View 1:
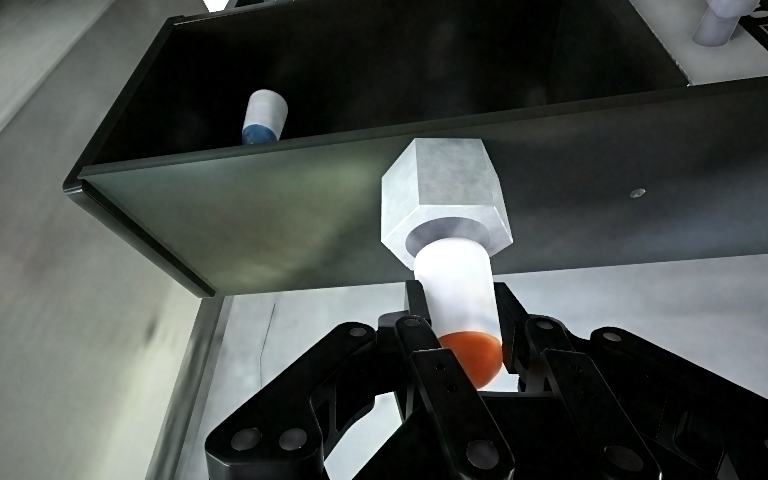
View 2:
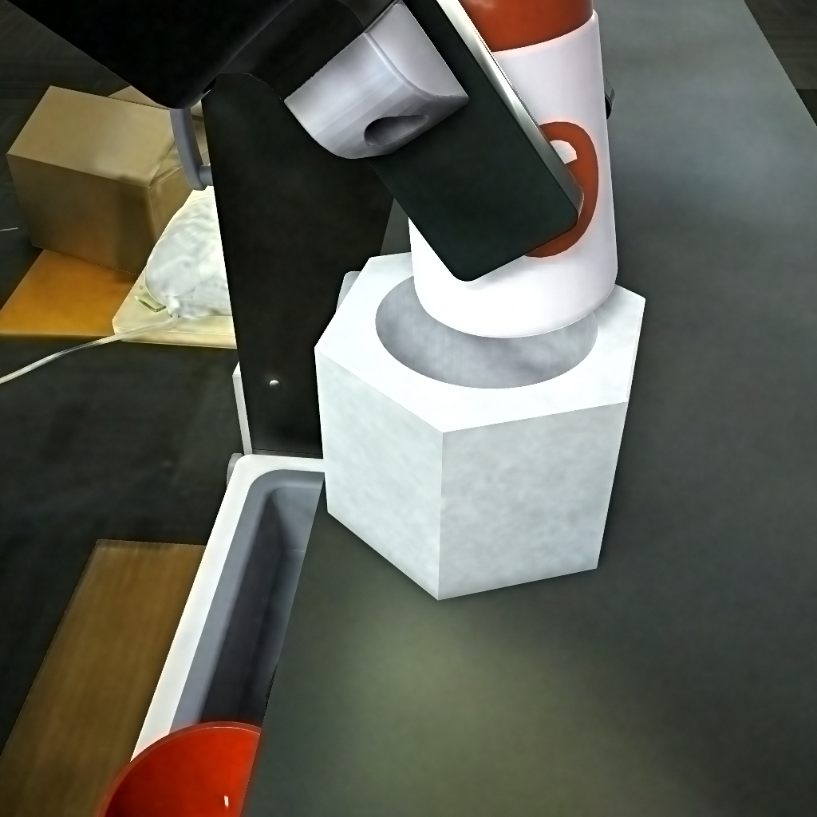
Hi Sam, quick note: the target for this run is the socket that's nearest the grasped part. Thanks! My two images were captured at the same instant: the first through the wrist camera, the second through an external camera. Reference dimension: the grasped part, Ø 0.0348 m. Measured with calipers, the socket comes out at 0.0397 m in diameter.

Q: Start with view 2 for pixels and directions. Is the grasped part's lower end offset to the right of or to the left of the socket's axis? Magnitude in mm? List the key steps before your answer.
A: Leading end at [516, 289], socket at [485, 319]
Gap along the axis ≈ 6.3 mm
Pushed straight in, it lands at [513, 319]
Its miss has a component of 27.6 px to the right
Scale that way ≈ 5.59 px/mm
Offset = 27.6 / 5.59 = 4.9 mm
=> 4.9 mm right
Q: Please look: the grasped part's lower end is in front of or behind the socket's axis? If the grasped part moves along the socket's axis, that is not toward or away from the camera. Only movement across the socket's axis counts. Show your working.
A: View 2: leading end at [516, 289], socket at [485, 319]
View 1: leading end at [450, 259], socket at [447, 242]
Let g be the gap along the axis, d the offset away from view 2's camera, and s the offset to the right in view 2
s ≈ 4.9 mm
In view 2 it looks 5.5 mm out along the axis: 0.83 g + 0.56 d - 0.01 s = 5.5
In view 1 it looks 0.5 mm across the axis (right is positive): 1.0 d - 0.04 s = 0.5
Solving: g = 6.2 mm, d = 0.7 mm
=> behind
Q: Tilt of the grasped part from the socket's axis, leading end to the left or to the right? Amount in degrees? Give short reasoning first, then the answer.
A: Leading end at [516, 289]
30 mm back along its center line: [502, 124]
If it were straight, that would be at [529, 125]
The difference has a component of 27.3 px to the left
At about 6.46 px/mm, that's 27.3 / 6.46 = 4.2 mm
Its tail end leans asin(4.2 / 30) = 8° that way, so its leading end points to the right
=> 8° right
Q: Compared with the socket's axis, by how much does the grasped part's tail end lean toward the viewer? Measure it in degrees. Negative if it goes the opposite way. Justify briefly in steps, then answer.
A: If it were straight, the grasped part would be seen about 58° from end-on
It's seen about 59° from end-on
Its tail end leans 59 - 58 = 1° away from the viewer, so its leading end points toward the viewer
=> -1
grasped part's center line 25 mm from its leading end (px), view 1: [456, 304]
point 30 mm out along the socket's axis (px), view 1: [453, 301]
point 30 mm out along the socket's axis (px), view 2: [495, 163]
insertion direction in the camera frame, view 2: [0.00, 0.77, 0.64]
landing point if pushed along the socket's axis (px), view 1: [448, 248]
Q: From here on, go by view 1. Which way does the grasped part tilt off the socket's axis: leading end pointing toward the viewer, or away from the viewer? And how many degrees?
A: 8° away
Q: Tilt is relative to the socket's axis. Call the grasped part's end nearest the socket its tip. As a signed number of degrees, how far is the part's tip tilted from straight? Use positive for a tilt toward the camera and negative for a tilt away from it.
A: -8°
